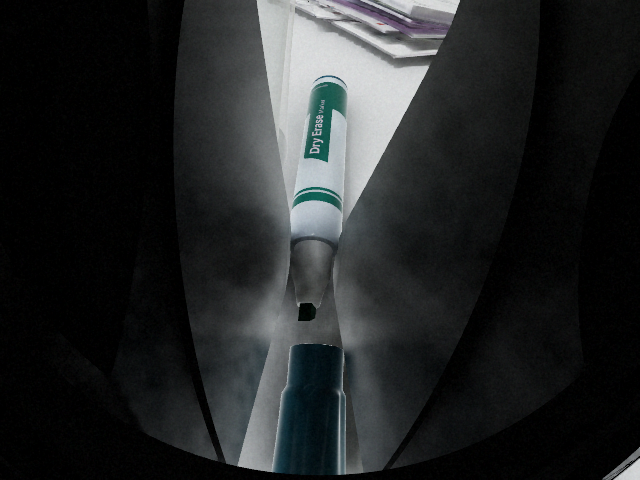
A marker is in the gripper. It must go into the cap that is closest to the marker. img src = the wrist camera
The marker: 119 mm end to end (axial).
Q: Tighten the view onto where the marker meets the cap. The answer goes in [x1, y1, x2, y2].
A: [240, 220, 410, 390]
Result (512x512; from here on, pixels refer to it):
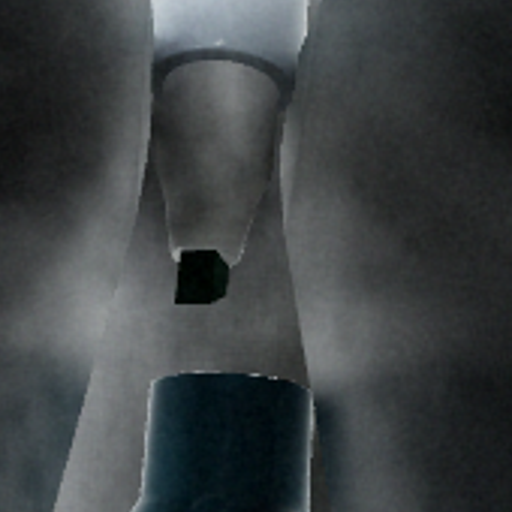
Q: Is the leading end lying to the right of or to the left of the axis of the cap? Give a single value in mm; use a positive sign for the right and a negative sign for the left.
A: -3.5
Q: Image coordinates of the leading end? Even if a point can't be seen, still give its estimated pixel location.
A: (197, 308)
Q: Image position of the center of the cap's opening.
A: (231, 389)
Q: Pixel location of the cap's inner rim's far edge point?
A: (229, 402)
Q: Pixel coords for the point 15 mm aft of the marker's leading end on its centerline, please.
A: (212, 159)
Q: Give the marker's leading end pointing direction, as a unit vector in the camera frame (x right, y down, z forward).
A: [-0.07, 0.84, -0.54]
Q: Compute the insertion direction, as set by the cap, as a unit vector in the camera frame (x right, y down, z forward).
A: [-0.06, 0.84, -0.54]
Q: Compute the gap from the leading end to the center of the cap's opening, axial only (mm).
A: 7.2
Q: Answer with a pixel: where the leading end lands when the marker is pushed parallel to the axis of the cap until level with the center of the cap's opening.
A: (191, 387)
